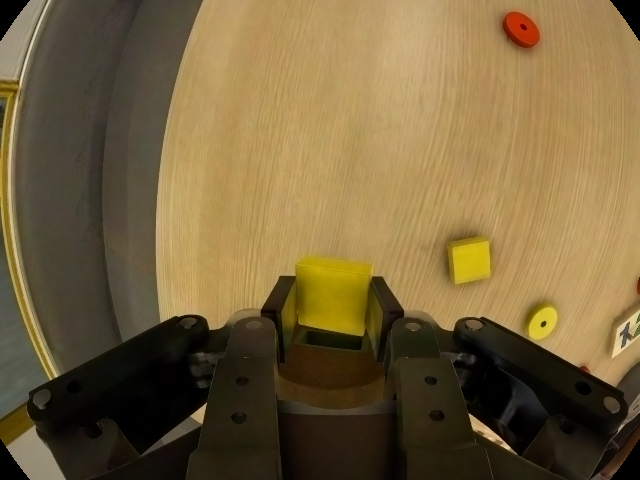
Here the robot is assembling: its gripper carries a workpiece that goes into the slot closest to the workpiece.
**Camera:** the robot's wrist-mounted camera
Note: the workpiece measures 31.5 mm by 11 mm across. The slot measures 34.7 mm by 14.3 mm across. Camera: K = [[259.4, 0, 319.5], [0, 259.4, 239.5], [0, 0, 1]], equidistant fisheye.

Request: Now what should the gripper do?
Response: Swing the workpiece's rear end 7° further from the camera, pivoting on its leading end. Twist it 4° anticlockwise, as seen from its rear end. Shift the workpiece 19.9 mm further from the camera. Then push it straight in.
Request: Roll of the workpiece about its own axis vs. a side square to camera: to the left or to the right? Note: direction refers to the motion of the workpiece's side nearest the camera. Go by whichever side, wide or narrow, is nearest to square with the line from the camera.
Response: Left
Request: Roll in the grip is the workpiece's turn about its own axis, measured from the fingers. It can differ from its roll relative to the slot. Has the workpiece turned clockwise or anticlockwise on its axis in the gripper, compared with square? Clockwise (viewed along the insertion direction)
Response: Clockwise
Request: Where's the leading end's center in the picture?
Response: (332, 324)
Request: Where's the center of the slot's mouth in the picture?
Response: (332, 340)
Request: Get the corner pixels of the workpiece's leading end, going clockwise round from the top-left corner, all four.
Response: (305, 312), (367, 323), (363, 337), (297, 324)
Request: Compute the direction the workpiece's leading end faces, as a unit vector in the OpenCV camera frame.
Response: [0.00, 0.94, 0.33]
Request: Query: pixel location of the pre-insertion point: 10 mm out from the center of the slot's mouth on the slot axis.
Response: (332, 325)
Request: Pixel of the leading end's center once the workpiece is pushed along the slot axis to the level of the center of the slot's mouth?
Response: (332, 361)
